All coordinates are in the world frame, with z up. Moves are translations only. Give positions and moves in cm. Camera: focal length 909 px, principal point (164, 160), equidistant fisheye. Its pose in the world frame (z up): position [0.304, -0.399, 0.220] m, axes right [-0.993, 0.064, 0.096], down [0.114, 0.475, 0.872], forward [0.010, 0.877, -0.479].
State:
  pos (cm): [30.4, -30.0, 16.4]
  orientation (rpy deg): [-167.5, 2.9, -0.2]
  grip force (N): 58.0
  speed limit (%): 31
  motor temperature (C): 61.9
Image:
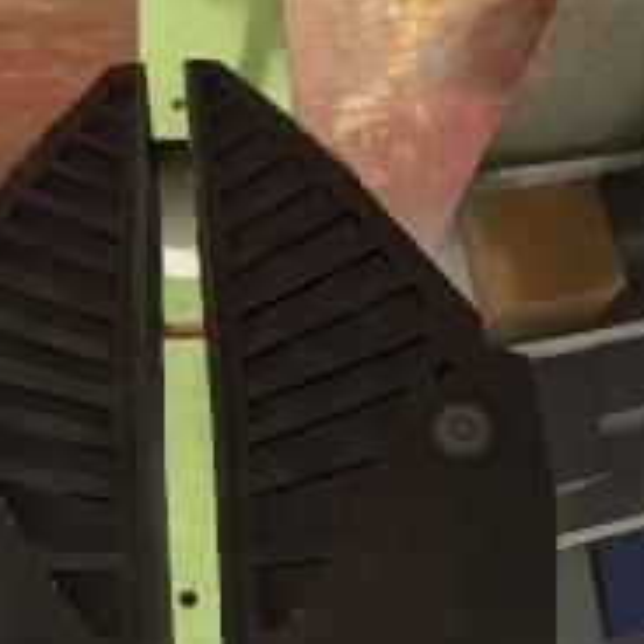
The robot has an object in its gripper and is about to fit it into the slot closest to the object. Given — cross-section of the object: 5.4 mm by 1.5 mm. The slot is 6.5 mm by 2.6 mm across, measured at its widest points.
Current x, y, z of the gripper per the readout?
[30.4, -30.0, 16.4]
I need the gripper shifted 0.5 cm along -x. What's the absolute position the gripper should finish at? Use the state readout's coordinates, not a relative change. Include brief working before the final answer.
Now at [30.4, -30.0, 16.4]
Move by [-0.5, 0.0, 0.0]
x: 30.4 - 0.5 = 29.9
y: -30.0 + 0.0 = -30.0
z: 16.4 + 0.0 = 16.4
=> [29.9, -30.0, 16.4]
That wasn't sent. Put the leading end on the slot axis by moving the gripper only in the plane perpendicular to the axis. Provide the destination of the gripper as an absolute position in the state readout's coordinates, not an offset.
[30.5, -30.0, 16.9]
